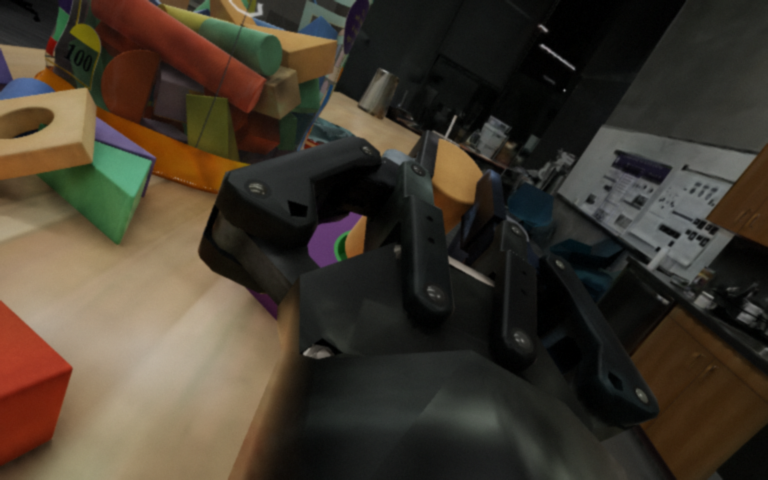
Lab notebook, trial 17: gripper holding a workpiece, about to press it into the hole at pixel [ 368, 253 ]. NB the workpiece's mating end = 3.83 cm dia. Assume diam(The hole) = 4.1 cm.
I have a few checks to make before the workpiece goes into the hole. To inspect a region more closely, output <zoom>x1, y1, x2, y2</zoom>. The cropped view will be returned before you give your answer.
<zoom>240, 90, 560, 410</zoom>
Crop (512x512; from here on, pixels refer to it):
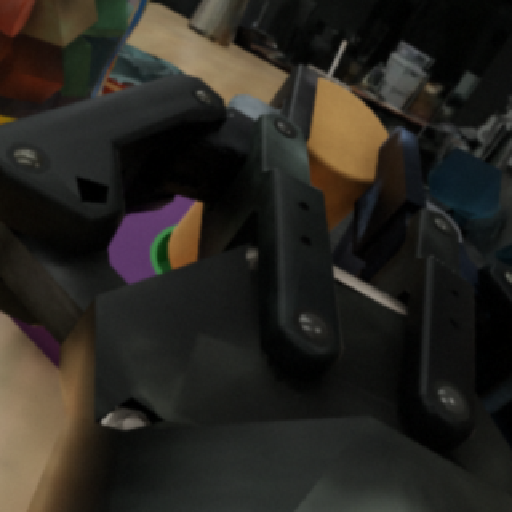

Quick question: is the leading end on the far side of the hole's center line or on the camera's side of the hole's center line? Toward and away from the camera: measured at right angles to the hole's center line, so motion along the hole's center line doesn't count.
Camera's side

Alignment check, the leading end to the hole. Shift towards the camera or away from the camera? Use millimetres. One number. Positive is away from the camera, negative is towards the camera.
25.7

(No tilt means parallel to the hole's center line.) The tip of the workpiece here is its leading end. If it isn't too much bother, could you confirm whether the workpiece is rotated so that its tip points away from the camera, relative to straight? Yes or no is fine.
Yes

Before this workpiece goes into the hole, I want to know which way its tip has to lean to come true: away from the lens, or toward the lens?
Toward the lens

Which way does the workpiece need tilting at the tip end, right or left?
Right

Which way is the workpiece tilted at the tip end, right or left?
Left

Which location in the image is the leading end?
[215, 263]

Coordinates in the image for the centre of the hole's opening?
[205, 261]

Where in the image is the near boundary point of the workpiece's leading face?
[200, 303]

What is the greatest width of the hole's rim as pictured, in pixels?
100

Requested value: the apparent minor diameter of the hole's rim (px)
68

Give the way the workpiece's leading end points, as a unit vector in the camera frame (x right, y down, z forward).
[-0.48, 0.53, 0.70]

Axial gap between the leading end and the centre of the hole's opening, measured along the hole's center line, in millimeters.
24.7 mm

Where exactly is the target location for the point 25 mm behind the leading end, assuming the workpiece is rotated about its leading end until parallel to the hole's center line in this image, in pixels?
[234, 211]

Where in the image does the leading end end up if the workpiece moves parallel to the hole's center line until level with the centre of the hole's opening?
[199, 308]

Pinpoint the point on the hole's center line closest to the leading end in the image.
[220, 217]
